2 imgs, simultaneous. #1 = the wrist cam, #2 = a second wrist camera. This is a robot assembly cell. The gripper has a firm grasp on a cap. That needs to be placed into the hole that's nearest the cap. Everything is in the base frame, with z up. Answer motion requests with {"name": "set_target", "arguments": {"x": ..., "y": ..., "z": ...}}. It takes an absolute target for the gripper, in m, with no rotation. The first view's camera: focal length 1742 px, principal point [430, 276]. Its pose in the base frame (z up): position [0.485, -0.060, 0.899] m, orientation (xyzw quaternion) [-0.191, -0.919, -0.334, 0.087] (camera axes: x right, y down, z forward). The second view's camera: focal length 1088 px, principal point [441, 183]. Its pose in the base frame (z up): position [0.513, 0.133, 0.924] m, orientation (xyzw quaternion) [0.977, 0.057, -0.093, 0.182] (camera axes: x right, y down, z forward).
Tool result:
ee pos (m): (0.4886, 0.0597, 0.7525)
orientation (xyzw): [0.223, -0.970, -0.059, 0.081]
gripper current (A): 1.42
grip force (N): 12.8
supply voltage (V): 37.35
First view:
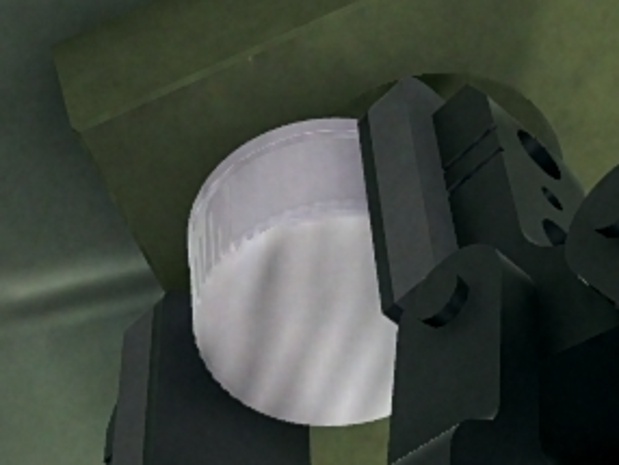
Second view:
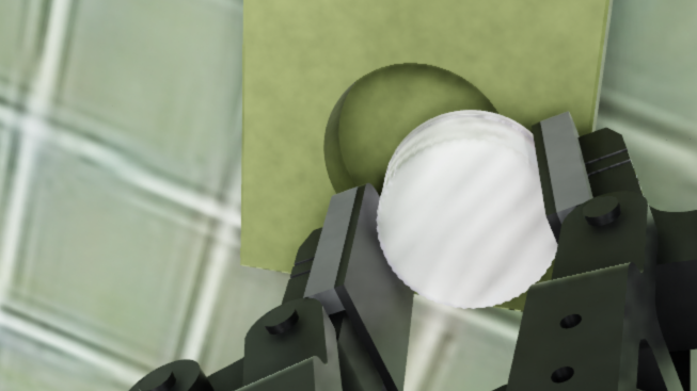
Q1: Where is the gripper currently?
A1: (0.4886, 0.0597, 0.7525)
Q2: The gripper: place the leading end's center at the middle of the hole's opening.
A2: {"name": "set_target", "arguments": {"x": 0.4775, "y": 0.0639, "z": 0.7498}}
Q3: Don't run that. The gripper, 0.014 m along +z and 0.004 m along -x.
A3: {"name": "set_target", "arguments": {"x": 0.4846, "y": 0.0597, "z": 0.7665}}
